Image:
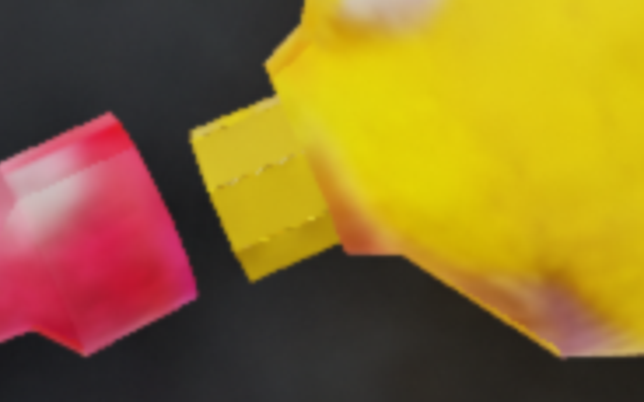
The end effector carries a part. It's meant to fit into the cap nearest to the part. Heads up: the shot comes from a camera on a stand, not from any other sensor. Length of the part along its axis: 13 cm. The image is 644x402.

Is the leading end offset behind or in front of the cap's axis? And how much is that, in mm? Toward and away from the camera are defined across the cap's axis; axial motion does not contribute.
Unclear from this view: probably between 11 mm in front and 1 mm behind. A closer look or another angle would help.
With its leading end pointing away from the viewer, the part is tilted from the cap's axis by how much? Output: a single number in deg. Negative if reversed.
14
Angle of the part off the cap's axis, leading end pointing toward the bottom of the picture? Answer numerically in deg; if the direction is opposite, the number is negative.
-2
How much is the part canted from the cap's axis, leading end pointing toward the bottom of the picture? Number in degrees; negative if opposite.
-2
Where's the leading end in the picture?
x=220, y=205
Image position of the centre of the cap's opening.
x=149, y=206
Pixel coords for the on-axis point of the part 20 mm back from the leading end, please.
x=415, y=120
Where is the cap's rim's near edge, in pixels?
x=159, y=201
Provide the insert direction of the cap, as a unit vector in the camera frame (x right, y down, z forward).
[-0.85, 0.37, -0.37]
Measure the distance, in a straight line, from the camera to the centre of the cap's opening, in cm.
12.8 cm
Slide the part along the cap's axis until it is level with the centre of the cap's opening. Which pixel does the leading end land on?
x=168, y=230
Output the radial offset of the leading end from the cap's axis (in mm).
6
